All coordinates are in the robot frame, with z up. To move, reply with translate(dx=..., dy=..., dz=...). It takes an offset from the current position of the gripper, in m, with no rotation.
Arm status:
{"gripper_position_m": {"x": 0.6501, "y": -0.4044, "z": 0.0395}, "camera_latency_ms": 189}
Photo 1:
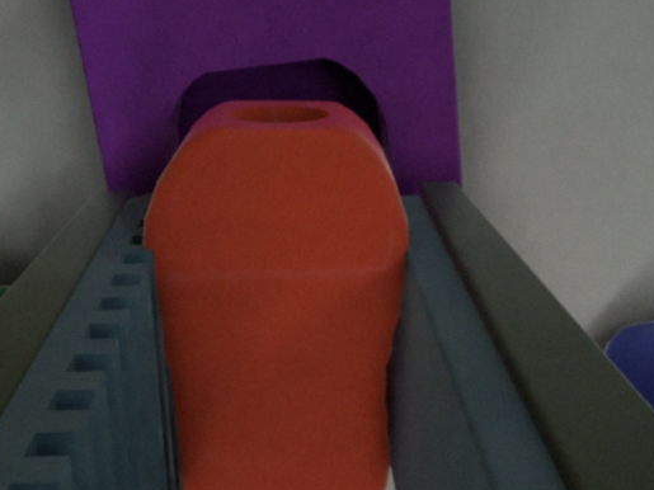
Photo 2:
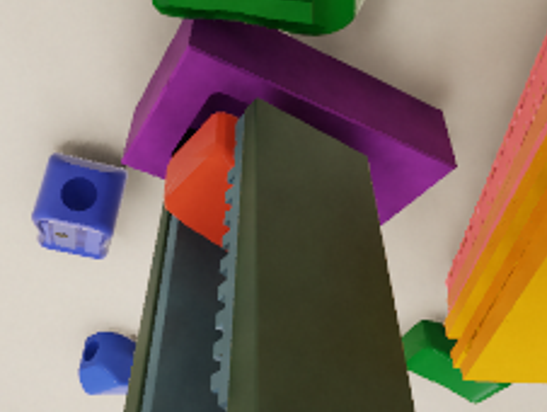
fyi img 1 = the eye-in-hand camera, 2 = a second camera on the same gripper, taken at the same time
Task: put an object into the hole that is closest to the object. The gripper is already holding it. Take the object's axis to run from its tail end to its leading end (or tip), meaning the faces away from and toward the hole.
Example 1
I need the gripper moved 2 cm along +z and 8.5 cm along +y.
translate(dx=0.0000, dy=0.0850, dz=0.0200)
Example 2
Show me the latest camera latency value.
189 ms
